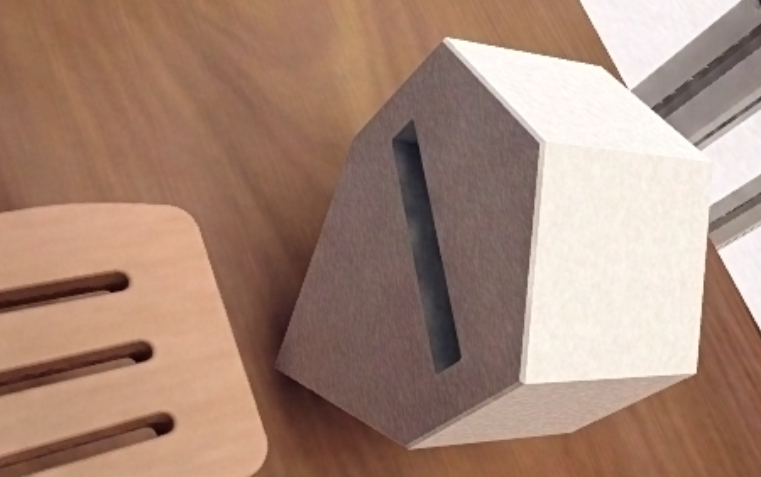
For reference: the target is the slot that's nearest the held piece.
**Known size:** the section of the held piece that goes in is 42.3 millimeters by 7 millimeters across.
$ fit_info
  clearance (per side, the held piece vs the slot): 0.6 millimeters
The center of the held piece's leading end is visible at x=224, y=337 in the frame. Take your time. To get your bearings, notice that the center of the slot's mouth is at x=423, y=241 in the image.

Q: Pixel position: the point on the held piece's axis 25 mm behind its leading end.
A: x=29, y=382
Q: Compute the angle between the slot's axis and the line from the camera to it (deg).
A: 59°
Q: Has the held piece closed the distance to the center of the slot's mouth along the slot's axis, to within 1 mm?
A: no
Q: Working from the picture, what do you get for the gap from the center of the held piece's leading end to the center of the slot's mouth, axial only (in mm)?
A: 36.3 mm
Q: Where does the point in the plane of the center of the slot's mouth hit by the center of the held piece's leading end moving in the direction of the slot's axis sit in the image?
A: x=447, y=332
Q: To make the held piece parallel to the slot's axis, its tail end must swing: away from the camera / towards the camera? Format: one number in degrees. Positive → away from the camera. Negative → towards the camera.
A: 6
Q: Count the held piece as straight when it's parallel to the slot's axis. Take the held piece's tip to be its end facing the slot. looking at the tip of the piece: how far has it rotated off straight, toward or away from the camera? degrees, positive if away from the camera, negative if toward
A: +6°
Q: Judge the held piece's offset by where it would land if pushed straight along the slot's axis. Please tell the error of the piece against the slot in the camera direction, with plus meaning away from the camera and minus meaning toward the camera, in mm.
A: -7.8 mm
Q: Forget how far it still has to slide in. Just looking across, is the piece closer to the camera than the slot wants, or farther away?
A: closer
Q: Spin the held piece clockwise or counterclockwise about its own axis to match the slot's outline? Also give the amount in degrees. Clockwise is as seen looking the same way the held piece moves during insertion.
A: 0°
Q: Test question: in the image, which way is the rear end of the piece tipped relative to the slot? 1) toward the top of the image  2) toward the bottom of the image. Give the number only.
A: 2
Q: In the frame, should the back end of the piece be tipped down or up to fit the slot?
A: up
